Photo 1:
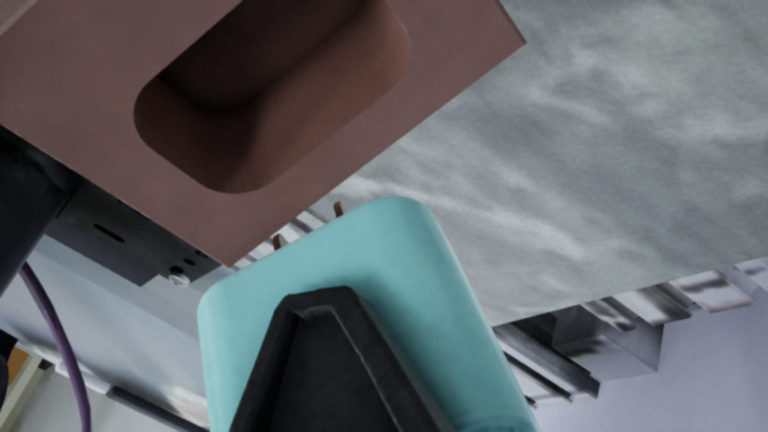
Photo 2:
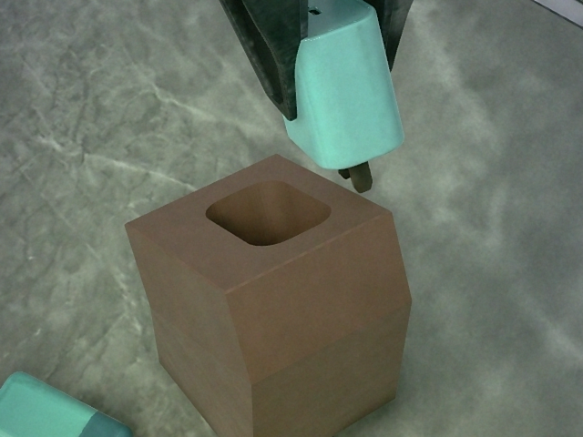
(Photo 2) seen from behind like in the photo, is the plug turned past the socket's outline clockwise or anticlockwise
clockwise

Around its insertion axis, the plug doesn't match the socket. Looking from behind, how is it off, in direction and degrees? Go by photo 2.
Clockwise by 11°

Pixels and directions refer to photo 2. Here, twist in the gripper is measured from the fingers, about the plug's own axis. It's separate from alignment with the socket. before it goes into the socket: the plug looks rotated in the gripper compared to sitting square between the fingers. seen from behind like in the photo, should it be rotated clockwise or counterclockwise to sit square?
counterclockwise

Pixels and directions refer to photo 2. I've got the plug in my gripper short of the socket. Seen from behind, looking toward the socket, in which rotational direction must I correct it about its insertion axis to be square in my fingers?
Counter-clockwise

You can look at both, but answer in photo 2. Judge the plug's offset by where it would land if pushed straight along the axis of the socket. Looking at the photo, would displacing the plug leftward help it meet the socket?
Yes

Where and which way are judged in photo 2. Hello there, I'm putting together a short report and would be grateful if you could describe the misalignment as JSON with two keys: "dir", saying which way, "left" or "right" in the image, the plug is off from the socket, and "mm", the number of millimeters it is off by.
{"dir": "right", "mm": 29.0}
